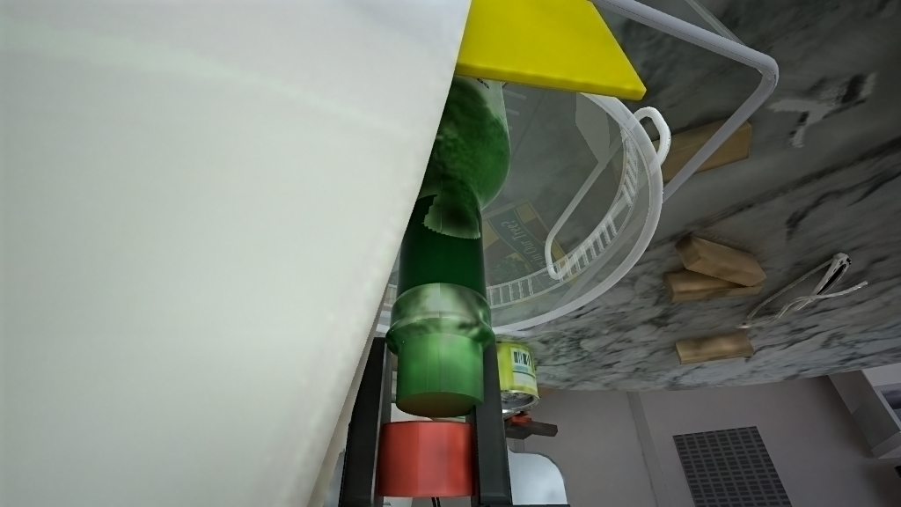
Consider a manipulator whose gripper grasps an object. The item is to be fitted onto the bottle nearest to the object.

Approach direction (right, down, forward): [-0.01, -0.79, 0.61]
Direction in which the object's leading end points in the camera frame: [-0.01, -0.87, 0.49]
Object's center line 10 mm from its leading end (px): (427,472)
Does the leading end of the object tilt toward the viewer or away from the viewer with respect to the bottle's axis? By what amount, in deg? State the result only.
8 deg toward
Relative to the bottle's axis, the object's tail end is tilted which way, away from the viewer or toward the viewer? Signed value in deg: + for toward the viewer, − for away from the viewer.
-8
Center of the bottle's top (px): (439,406)
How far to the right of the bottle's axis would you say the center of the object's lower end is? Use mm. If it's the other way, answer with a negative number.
-3
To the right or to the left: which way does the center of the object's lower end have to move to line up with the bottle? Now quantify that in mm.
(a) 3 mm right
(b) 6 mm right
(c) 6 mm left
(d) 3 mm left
a
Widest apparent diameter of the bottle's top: 88 px
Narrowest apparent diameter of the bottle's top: 26 px
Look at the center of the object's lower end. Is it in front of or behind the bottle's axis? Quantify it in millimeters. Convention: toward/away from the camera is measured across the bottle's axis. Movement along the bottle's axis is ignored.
8 mm behind
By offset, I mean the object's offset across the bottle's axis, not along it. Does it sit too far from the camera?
Yes.
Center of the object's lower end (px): (428,425)
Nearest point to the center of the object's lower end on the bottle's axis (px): (439,416)
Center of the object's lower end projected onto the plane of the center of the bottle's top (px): (428,416)
